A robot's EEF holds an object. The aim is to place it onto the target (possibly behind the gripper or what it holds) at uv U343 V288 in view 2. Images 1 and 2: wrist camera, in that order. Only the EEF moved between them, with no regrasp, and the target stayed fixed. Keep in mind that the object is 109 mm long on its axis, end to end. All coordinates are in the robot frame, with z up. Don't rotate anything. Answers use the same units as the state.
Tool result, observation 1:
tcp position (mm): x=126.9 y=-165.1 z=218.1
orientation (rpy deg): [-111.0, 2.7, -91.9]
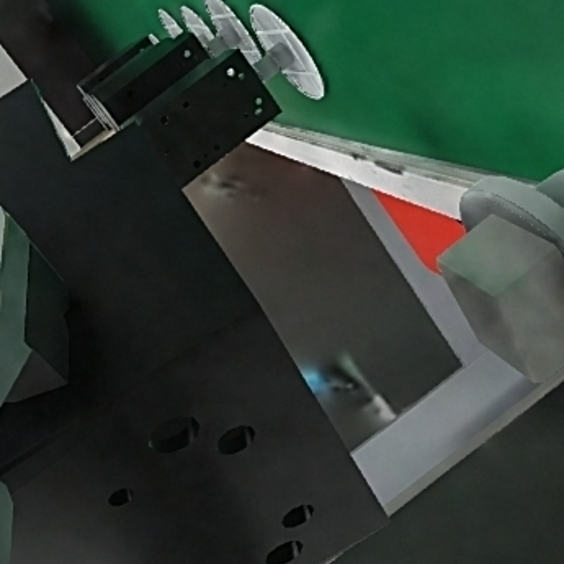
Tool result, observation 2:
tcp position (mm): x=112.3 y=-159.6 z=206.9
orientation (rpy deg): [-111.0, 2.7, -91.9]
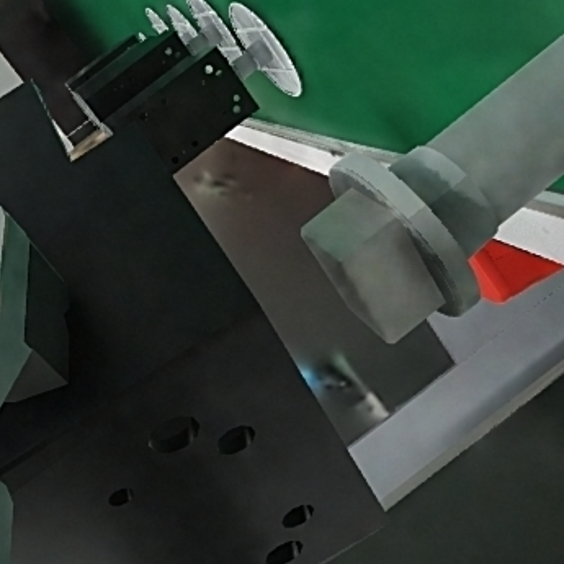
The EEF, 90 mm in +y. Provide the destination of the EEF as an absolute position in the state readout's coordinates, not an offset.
x=112.3 y=-69.6 z=206.9

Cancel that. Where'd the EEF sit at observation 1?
x=126.9 y=-165.1 z=218.1
